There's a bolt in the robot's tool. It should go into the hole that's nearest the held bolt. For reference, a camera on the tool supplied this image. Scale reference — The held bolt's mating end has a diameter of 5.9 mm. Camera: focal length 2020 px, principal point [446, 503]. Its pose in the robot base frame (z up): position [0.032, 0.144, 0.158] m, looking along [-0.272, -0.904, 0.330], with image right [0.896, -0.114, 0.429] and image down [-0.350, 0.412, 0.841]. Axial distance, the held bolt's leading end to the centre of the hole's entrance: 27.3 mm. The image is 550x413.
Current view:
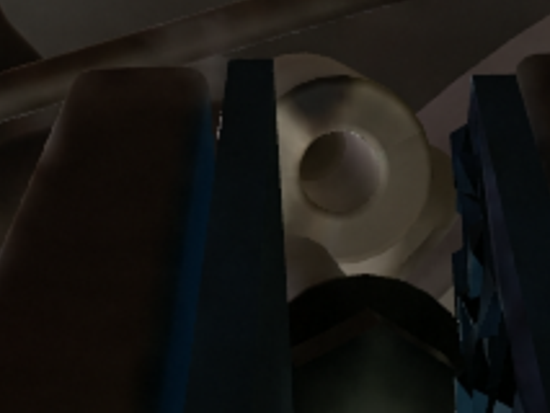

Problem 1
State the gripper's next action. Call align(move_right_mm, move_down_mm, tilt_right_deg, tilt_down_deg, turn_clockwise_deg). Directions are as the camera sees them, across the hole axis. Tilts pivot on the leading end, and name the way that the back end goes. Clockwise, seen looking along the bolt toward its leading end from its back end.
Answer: align(6.7, -3.5, 0, 0, 0)

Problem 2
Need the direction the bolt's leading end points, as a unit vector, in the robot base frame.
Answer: [-0.32, -0.95, 0.01]

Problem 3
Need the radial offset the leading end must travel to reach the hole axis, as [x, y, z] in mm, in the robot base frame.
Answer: [7.2, -2.4, -0.2]

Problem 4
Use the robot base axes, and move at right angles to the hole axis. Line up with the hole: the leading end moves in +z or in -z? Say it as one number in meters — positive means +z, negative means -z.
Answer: 0.000

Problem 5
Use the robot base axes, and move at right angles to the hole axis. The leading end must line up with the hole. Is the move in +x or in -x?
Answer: +x

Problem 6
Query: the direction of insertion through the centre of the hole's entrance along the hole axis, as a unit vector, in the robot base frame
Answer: [-0.32, -0.95, 0.00]

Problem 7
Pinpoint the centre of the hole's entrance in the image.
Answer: [340, 172]

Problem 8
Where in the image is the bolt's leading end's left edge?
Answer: [247, 279]

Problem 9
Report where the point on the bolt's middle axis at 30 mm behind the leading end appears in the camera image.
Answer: [350, 374]

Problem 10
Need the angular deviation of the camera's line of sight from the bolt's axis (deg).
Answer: 11.3°

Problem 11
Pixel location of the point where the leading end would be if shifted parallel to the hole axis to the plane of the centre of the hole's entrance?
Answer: [256, 218]
